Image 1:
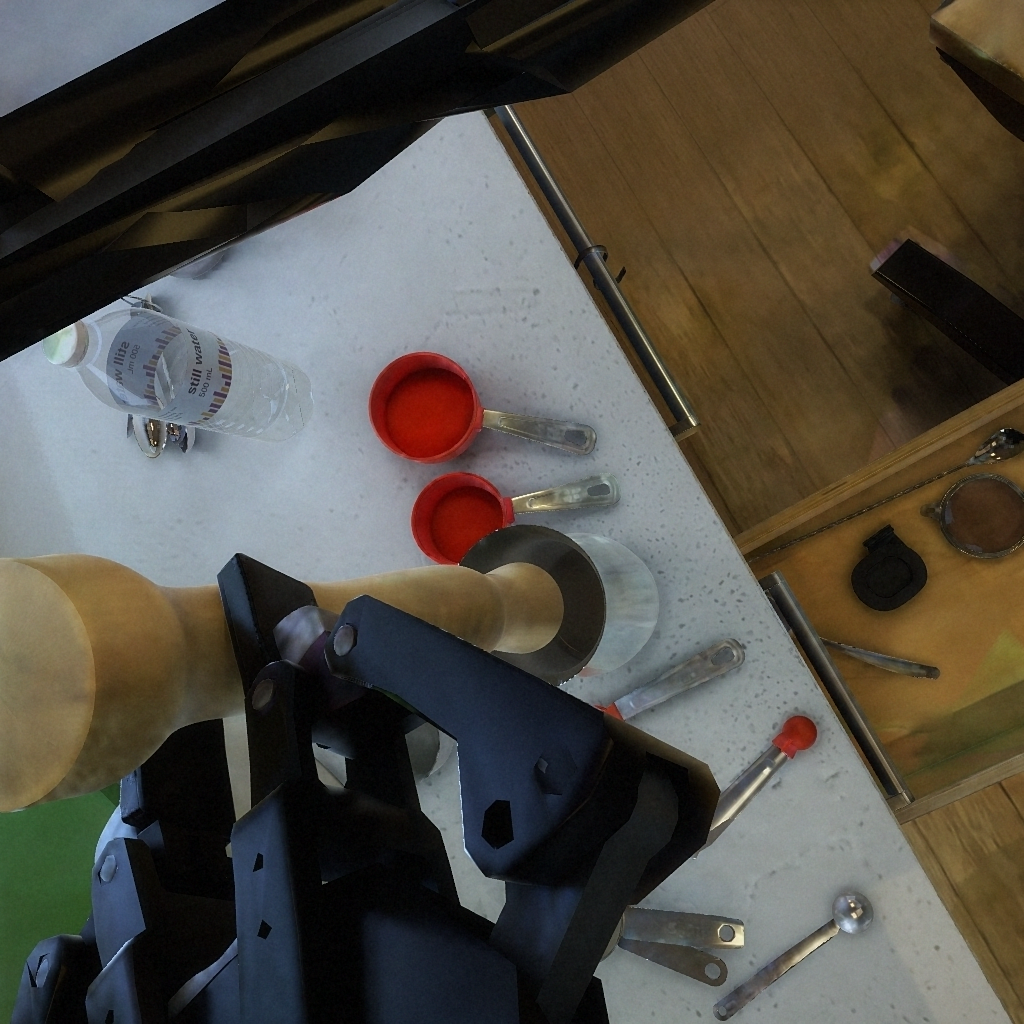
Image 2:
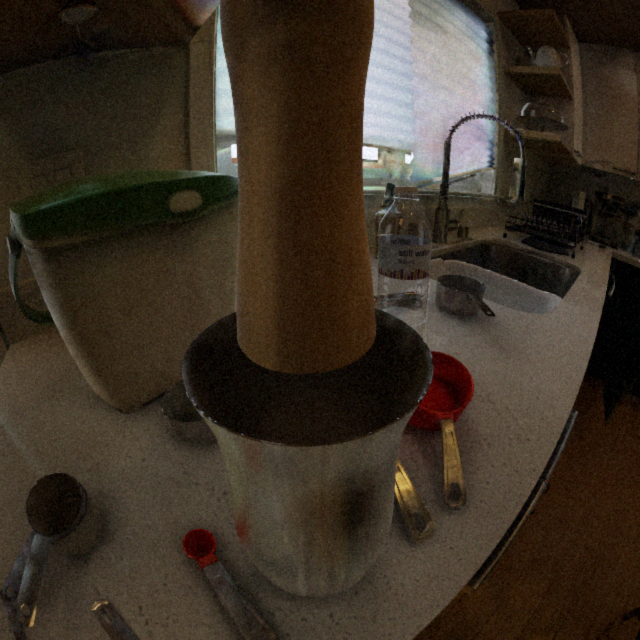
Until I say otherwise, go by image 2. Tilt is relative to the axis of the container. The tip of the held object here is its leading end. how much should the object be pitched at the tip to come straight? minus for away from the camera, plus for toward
+2°
